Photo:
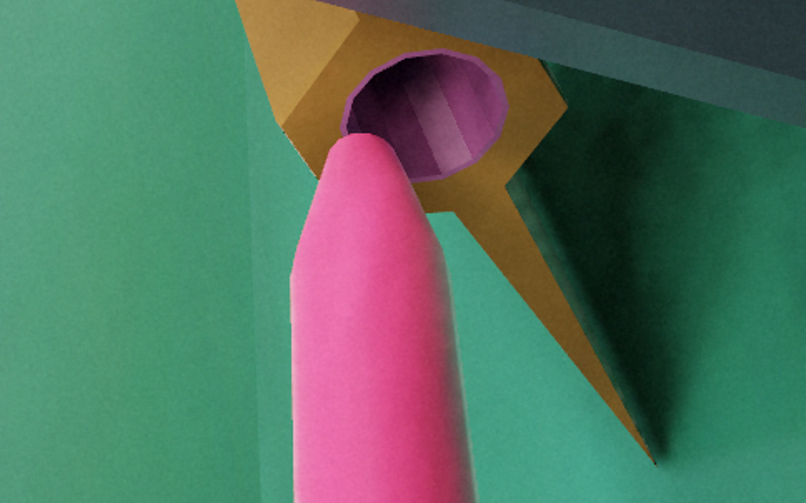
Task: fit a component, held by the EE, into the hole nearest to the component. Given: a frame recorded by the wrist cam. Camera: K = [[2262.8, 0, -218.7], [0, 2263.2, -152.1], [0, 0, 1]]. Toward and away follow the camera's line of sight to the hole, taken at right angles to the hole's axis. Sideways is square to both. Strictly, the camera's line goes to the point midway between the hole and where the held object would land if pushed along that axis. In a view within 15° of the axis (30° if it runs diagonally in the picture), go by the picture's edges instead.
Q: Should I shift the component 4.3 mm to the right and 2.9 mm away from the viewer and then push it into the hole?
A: No. Tilt the component's tail end 9° to the right and 9° away from the viewer, pivoting on its leading end. Then make that move, and slide it straight in.
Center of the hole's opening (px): (424, 117)
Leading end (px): (362, 161)
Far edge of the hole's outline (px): (446, 172)
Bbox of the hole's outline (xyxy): [347, 55, 501, 177]
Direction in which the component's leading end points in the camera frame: [0.19, -0.42, 0.89]
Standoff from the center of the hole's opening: 5.3 mm
